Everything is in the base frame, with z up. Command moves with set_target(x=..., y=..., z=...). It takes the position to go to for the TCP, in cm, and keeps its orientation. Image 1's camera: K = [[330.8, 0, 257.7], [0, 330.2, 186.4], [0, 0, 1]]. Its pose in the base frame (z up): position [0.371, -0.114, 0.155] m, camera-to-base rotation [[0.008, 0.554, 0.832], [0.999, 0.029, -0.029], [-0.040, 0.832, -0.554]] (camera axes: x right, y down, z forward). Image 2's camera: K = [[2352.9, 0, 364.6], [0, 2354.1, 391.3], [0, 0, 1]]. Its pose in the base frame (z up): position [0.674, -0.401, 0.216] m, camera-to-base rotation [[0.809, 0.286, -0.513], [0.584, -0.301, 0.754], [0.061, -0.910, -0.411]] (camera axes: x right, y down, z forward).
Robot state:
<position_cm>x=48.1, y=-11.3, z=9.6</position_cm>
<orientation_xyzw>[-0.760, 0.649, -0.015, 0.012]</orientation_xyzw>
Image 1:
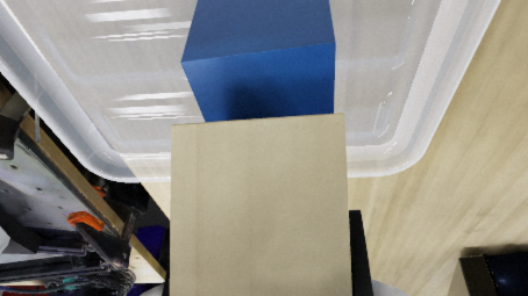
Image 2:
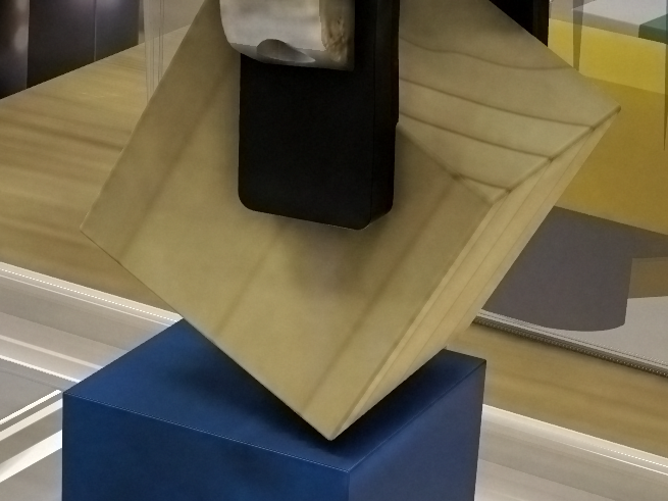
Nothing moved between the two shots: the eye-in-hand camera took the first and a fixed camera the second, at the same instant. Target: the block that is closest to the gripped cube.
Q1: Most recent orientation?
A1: [-0.760, 0.649, -0.015, 0.012]
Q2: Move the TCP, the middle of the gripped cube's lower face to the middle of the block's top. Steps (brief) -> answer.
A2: Now at x=48.1, y=-11.3, z=9.6
Move by x=0.1, y=-0.1, z=-1.6
x: 48.1 + 0.1 = 48.2
y: -11.3 - 0.1 = -11.4
z: 9.6 - 1.6 = 8.0
Answer: set_target(x=48.2, y=-11.4, z=8.0)
